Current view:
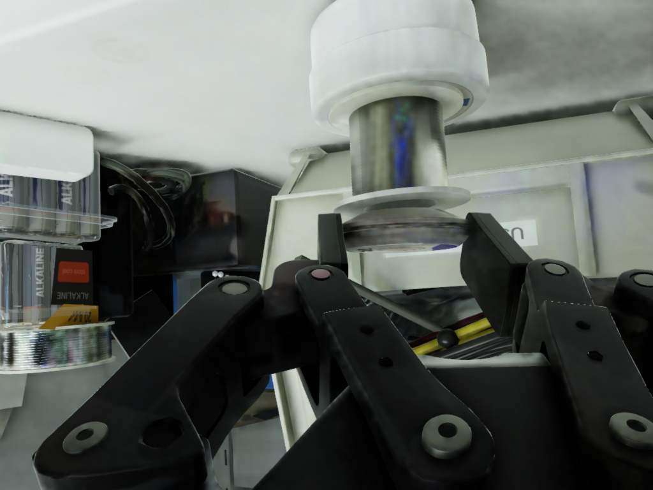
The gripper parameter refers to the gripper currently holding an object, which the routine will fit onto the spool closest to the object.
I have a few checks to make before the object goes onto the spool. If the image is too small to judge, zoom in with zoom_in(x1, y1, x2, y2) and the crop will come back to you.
zoom_in(290, 110, 520, 340)
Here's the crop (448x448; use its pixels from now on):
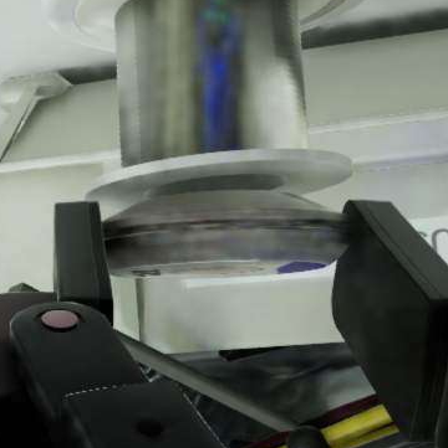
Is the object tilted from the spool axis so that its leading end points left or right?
right
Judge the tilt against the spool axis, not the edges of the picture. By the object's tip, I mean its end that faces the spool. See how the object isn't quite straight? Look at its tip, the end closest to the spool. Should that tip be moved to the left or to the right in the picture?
Left
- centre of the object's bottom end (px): (216, 202)
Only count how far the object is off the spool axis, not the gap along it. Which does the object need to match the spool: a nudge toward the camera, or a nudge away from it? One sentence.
It needs a nudge toward the camera.
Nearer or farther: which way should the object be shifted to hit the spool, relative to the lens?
Nearer
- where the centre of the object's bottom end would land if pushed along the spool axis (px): (215, 192)
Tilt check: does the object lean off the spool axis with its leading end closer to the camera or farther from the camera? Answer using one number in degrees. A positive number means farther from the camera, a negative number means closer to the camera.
-1
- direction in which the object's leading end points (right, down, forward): [-0.03, -1.00, 0.09]
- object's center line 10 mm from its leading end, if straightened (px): (220, 262)
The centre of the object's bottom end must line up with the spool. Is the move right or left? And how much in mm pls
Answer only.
0 mm
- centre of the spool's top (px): (214, 189)
